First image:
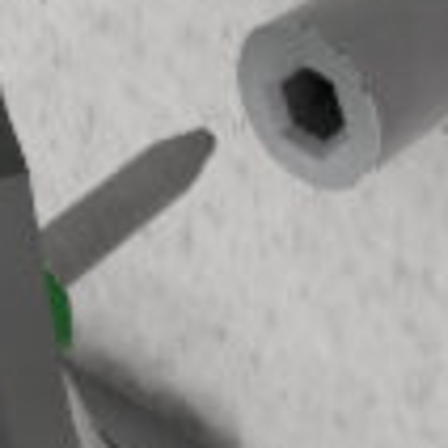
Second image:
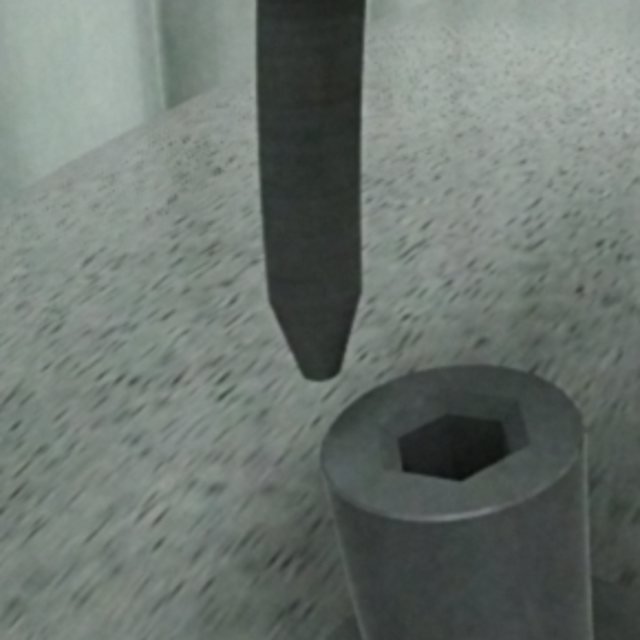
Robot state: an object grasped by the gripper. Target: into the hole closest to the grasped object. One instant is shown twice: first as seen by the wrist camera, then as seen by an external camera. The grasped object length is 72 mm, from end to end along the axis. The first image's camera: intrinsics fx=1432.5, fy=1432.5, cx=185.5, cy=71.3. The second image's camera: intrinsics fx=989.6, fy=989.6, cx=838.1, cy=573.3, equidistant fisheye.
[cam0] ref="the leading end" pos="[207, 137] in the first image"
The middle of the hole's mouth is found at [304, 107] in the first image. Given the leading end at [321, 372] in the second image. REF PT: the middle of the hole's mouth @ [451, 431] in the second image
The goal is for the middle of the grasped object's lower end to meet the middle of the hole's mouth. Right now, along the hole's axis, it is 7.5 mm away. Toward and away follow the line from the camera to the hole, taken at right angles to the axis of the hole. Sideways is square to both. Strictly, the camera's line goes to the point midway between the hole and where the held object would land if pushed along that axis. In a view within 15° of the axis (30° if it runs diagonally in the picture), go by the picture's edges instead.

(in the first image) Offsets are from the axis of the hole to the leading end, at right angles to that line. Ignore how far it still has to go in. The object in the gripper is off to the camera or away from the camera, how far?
Away from the camera, 9 mm.
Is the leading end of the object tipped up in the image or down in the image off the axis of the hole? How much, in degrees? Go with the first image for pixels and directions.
5 deg up
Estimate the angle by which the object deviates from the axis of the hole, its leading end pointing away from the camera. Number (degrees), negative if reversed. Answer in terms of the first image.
3
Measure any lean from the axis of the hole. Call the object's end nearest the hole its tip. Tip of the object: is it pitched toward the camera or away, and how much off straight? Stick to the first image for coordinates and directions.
Away, 3°
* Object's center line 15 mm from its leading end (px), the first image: [124, 202]
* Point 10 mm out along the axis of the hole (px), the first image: [245, 144]
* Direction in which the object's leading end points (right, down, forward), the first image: [0.63, -0.46, 0.62]
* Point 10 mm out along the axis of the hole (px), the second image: [441, 321]
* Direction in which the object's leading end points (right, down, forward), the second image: [-0.23, 0.70, 0.67]
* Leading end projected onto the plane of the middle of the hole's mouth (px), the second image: [336, 454]
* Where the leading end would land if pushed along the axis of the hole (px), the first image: [250, 111]
